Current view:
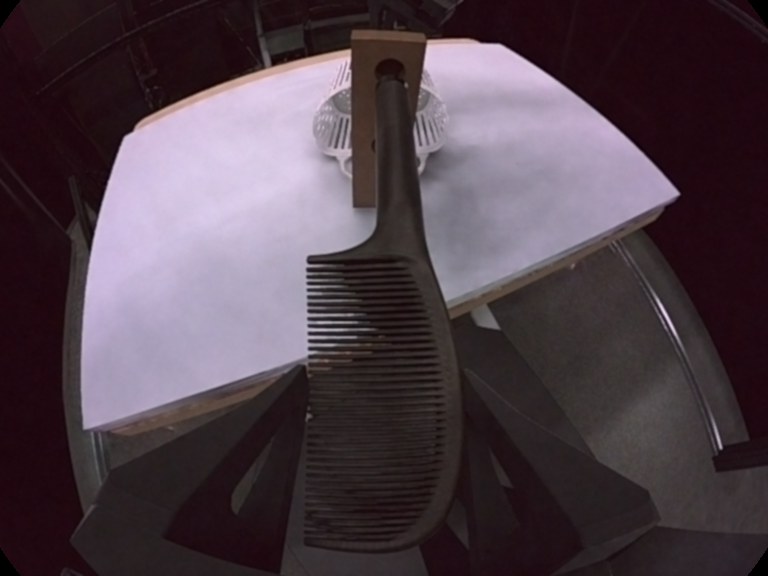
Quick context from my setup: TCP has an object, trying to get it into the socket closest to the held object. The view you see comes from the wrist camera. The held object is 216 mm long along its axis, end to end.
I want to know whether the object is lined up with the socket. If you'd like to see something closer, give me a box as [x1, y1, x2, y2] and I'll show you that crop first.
[320, 10, 460, 150]
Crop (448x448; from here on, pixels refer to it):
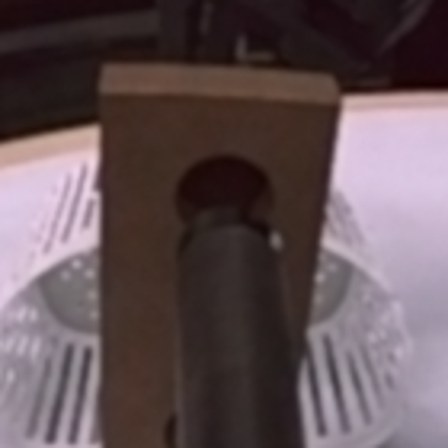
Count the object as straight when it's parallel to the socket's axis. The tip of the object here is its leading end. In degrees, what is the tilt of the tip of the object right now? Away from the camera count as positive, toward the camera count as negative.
-4.3°
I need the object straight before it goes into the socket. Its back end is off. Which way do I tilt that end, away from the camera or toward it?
Toward the camera.
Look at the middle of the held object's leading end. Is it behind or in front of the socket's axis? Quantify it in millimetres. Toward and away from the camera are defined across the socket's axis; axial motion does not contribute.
In front, 2.3 mm
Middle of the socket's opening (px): x=224, y=198
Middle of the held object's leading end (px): x=227, y=246
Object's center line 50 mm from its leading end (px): x=241, y=419
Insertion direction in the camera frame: [-0.03, -0.89, 0.46]
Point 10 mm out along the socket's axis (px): x=226, y=218
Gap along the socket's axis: 27.4 mm
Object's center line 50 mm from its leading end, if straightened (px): x=243, y=398
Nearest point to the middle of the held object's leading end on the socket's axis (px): x=231, y=257
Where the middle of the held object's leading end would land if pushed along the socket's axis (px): x=221, y=189
